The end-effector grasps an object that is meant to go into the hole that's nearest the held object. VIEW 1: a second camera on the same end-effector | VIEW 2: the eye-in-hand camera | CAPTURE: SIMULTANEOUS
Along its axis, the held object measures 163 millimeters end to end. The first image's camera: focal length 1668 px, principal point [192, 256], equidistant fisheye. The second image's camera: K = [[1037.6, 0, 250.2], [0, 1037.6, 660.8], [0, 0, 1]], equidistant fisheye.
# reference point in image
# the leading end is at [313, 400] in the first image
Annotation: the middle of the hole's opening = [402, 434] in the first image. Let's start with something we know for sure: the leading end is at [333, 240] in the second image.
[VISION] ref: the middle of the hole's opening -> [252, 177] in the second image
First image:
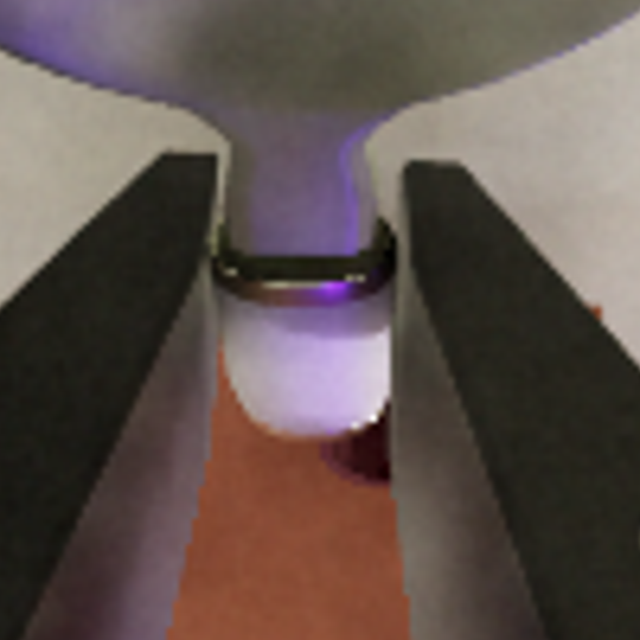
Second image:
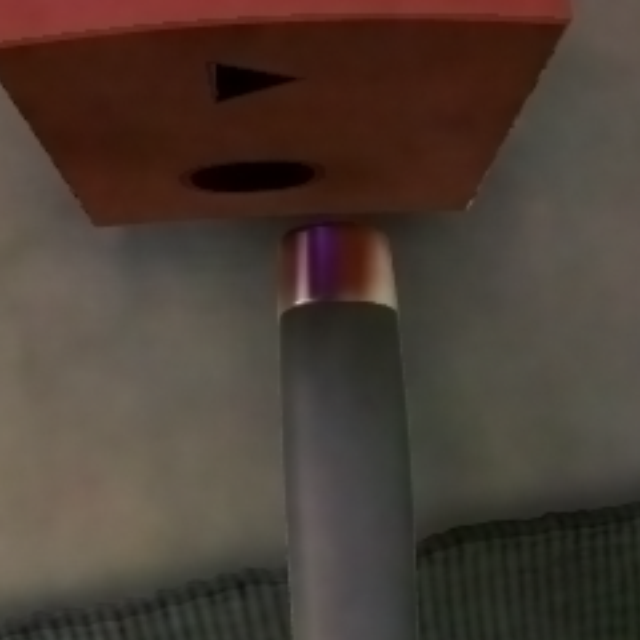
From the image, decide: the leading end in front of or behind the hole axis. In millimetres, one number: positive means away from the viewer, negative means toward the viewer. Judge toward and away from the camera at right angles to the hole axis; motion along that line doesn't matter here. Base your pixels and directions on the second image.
-0.4
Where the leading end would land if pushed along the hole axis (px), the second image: [329, 172]
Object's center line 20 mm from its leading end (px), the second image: [341, 374]
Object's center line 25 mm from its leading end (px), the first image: [312, 363]
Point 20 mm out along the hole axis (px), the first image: [408, 350]
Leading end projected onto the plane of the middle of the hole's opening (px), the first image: [314, 438]

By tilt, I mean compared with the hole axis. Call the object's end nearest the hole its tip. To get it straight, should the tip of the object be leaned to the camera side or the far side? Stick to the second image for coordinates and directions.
Lean it 19° to the camera side.

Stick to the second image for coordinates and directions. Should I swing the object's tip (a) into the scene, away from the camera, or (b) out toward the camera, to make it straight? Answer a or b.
b

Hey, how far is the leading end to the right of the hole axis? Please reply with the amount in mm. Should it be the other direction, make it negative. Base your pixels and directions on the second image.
10.0

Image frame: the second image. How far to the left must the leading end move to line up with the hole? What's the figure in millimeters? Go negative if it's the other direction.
10.0
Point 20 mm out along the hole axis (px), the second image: [259, 322]
